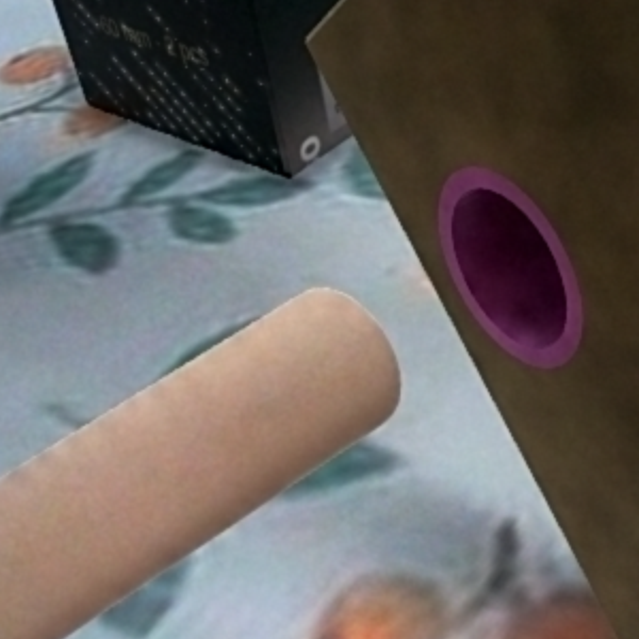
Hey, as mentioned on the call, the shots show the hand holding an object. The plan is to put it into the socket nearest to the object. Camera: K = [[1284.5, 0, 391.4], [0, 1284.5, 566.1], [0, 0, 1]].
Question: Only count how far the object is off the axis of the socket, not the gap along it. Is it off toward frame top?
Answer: Yes
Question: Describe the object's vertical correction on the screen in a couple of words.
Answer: Move it down
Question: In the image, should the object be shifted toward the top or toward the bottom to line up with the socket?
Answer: Toward the bottom
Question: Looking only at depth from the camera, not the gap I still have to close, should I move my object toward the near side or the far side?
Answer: Toward the far side.
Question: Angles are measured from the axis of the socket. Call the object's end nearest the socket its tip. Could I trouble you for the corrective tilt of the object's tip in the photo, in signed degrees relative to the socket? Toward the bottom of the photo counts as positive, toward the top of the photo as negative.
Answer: +2°
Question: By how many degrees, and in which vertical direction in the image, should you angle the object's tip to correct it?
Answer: 2° down
